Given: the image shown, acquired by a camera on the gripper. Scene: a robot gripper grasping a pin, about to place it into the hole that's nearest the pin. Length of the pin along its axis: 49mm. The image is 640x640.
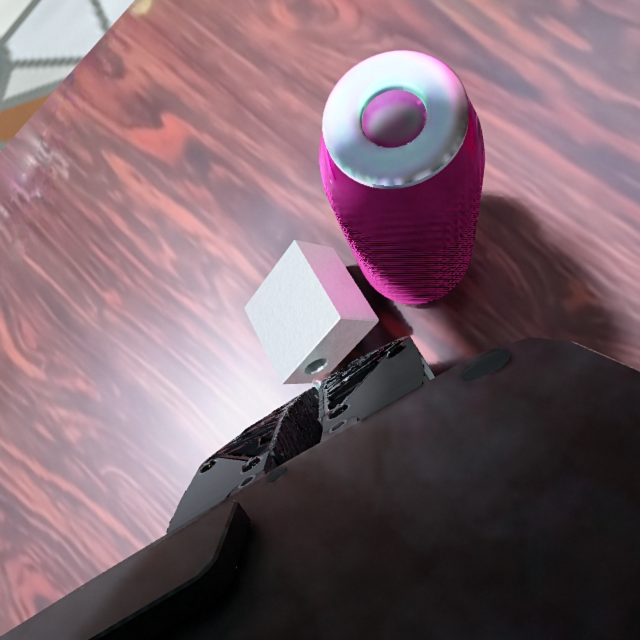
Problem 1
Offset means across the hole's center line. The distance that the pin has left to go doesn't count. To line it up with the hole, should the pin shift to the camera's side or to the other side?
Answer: the camera's side

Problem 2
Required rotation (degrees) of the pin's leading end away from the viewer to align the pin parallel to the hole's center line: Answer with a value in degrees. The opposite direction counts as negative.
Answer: 12

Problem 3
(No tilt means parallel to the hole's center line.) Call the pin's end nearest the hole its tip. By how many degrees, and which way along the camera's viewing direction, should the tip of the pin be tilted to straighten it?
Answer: 12° away from the camera
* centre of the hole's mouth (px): (316, 366)
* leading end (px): (320, 377)
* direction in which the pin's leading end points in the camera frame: [-0.48, -0.82, 0.30]
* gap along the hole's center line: 3 mm
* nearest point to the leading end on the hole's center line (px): (320, 373)
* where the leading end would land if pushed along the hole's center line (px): (317, 370)
